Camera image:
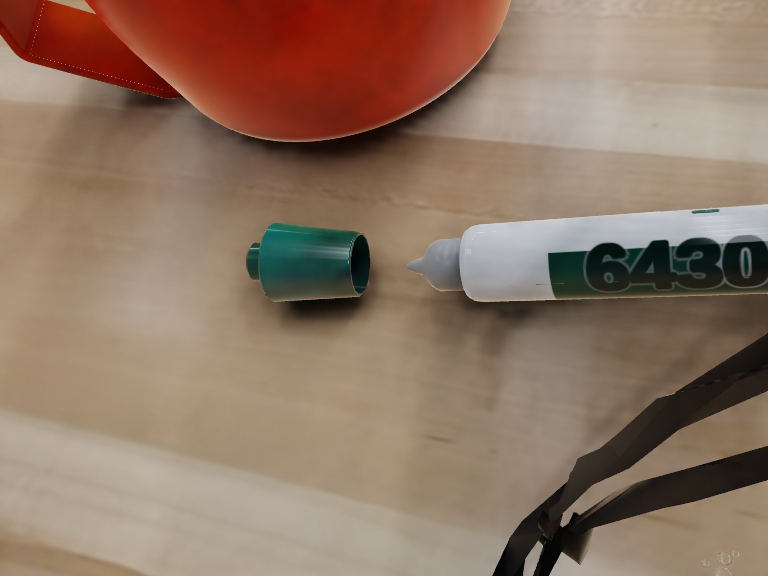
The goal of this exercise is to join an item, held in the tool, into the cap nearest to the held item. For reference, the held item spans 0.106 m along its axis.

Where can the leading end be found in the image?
(407, 266)
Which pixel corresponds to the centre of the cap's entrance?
(360, 264)
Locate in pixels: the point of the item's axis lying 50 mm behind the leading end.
(629, 255)
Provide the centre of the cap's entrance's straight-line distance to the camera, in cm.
21.0 cm
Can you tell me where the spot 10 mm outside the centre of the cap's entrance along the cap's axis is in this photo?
(401, 265)
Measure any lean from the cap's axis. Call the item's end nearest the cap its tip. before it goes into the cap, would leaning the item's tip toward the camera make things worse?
no
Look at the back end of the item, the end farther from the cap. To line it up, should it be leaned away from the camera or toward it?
Away
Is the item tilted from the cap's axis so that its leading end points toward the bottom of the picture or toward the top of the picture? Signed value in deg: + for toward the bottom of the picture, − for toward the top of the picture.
4
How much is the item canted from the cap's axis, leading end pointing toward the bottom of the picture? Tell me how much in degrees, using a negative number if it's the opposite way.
4
